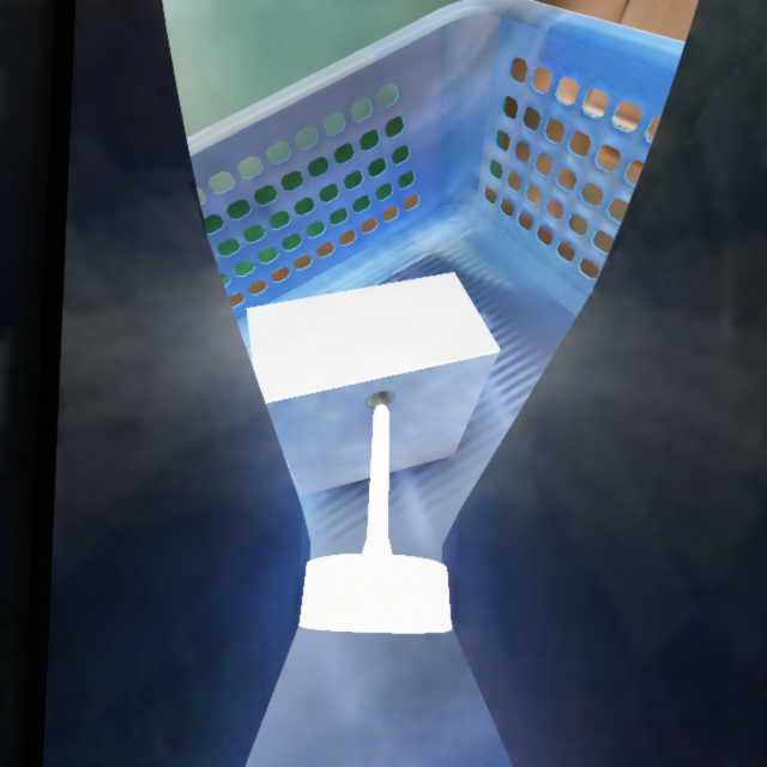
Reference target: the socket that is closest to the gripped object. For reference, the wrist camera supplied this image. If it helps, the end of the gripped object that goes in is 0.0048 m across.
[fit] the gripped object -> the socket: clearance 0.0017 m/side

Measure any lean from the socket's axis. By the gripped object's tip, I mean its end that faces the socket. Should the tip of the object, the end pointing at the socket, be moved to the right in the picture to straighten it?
No

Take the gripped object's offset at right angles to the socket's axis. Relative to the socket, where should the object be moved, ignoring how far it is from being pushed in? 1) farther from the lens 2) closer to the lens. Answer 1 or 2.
2

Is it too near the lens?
No

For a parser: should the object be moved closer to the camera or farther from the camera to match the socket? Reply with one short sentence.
It should be moved closer to the camera.

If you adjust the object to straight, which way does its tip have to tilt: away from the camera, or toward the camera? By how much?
Toward the camera, 4 degrees
